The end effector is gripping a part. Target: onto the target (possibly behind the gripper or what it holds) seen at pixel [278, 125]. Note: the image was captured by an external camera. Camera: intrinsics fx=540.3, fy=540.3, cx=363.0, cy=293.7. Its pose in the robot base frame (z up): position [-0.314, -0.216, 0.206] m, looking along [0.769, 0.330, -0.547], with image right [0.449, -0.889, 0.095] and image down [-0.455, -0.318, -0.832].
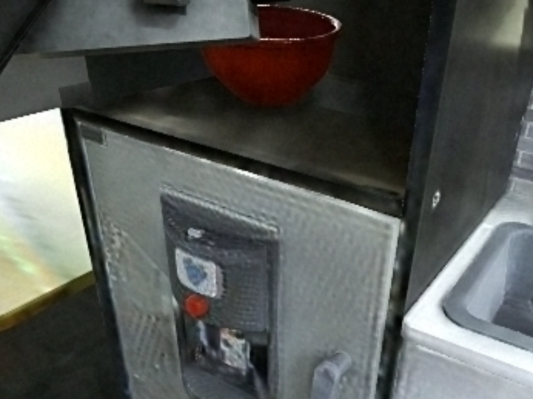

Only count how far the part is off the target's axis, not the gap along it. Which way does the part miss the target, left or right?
left
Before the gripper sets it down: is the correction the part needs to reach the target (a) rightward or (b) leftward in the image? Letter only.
a
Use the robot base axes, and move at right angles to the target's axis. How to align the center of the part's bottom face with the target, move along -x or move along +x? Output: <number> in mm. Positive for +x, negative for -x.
-4.7
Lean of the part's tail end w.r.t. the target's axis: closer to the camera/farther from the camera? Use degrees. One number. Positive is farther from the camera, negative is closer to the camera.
-5
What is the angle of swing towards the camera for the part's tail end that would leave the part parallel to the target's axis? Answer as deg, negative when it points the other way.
-5
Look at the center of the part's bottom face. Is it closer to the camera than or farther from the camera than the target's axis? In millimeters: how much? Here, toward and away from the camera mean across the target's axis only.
Can't tell exactly from this view: probably between 0.0 mm and 17.0 mm farther. A closer look or another angle would help.
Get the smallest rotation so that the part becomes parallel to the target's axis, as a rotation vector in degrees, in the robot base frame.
[-1, 5, 0]
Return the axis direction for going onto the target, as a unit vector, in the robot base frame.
[0.00, 0.00, -1.00]
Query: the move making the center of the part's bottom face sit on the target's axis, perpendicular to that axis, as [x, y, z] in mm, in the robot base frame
[-4.7, -11.4, 0.0]
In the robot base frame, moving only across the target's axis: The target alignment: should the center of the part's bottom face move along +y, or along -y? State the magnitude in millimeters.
11.4 mm -y
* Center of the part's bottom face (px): (270, 95)
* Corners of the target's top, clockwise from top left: (70, 107), (202, 78), (475, 143), (403, 203)
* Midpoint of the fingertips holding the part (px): (205, 34)
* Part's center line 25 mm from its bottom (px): (268, 61)
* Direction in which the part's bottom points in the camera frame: [-0.07, 0.78, 0.62]
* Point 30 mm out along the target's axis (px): (278, 85)
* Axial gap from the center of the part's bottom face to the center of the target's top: 19.9 mm
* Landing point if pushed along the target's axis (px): (270, 121)
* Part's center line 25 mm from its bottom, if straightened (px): (270, 61)
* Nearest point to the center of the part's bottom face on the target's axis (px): (278, 99)
